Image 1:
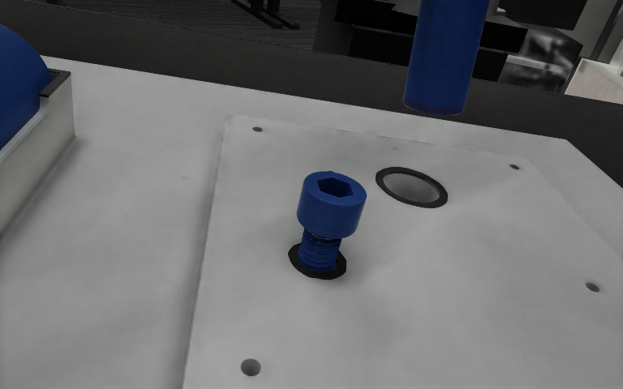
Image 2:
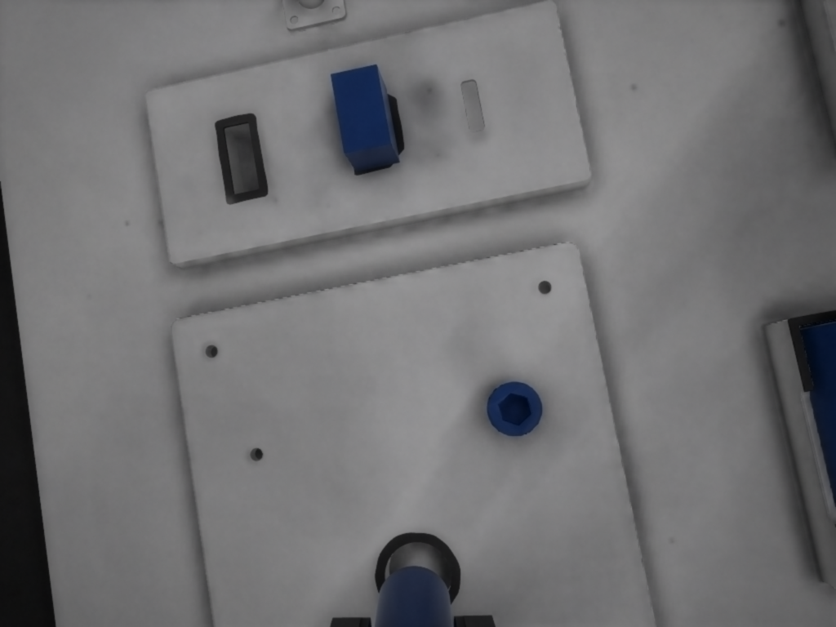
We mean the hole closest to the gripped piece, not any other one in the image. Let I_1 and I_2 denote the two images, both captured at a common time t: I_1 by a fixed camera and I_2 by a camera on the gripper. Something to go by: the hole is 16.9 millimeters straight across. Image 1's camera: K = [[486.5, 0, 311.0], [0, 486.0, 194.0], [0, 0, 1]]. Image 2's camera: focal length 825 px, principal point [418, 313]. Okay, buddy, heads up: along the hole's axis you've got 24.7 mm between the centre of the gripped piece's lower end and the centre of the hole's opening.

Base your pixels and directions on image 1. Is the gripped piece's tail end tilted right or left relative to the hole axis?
left

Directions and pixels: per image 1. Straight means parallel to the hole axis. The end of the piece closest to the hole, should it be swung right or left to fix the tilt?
It should be swung left.

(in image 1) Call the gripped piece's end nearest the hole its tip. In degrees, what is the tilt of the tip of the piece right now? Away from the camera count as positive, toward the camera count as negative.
-4°

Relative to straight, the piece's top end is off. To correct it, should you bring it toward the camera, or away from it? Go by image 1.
toward

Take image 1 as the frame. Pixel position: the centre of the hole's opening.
[411, 186]

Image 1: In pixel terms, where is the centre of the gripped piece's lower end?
[432, 107]

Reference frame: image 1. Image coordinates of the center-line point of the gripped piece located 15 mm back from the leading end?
[444, 49]

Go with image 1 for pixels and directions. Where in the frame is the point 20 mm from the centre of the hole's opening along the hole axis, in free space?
[433, 124]

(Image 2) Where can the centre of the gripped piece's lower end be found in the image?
[414, 601]

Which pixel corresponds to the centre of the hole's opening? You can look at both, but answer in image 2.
[418, 576]

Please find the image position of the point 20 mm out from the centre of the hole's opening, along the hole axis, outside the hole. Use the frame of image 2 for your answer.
[408, 595]

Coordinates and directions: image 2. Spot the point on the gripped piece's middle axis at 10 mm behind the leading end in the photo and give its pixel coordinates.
[413, 617]

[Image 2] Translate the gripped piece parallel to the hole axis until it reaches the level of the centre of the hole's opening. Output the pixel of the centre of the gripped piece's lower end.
[425, 576]

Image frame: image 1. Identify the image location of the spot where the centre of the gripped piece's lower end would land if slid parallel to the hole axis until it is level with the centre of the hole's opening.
[405, 184]
